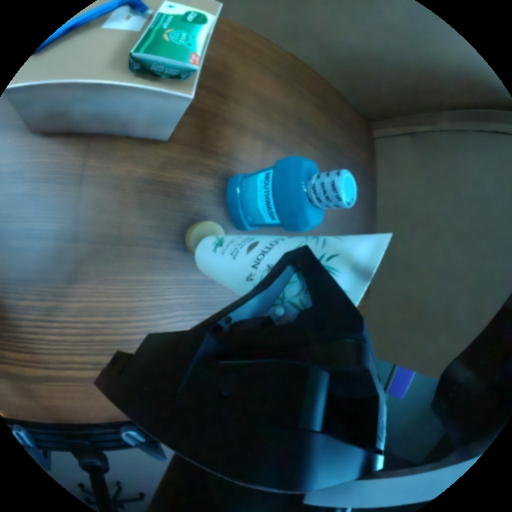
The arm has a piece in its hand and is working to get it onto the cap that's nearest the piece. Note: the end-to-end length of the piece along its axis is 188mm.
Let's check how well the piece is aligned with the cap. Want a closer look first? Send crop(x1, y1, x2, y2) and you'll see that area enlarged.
crop(140, 130, 330, 320)
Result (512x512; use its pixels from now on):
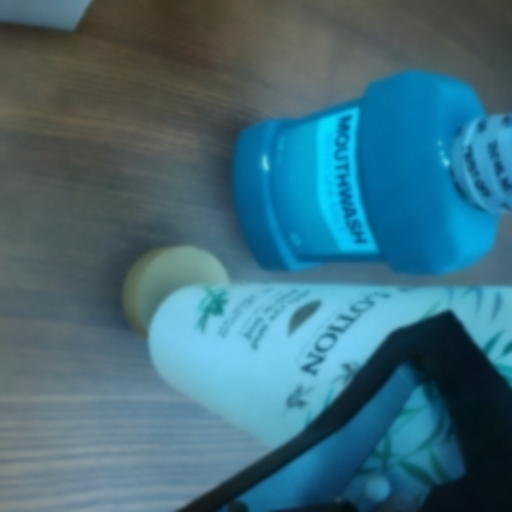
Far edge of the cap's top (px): (232, 307)
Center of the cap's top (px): (186, 298)
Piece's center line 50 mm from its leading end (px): (251, 349)
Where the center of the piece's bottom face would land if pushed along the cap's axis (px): (193, 337)
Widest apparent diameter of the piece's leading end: 109 px
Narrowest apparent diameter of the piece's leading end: 100 px
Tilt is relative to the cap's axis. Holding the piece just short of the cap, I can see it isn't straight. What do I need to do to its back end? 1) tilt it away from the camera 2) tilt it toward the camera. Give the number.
1
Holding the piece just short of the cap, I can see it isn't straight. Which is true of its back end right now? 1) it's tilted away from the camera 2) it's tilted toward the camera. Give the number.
2
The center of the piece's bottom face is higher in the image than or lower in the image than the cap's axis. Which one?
Lower
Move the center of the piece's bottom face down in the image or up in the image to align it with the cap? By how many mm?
Up, 16.7 mm
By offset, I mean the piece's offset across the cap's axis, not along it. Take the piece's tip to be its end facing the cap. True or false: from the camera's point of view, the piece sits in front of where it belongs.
False
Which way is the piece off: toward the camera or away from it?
Away from the camera, 6.8 mm.
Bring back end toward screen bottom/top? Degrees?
Toward screen bottom, 2°
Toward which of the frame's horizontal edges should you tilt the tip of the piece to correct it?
Toward the top edge
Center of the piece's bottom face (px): (200, 339)
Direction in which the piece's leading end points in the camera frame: [-0.54, -0.08, 0.84]
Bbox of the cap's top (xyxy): [136, 245, 233, 350]
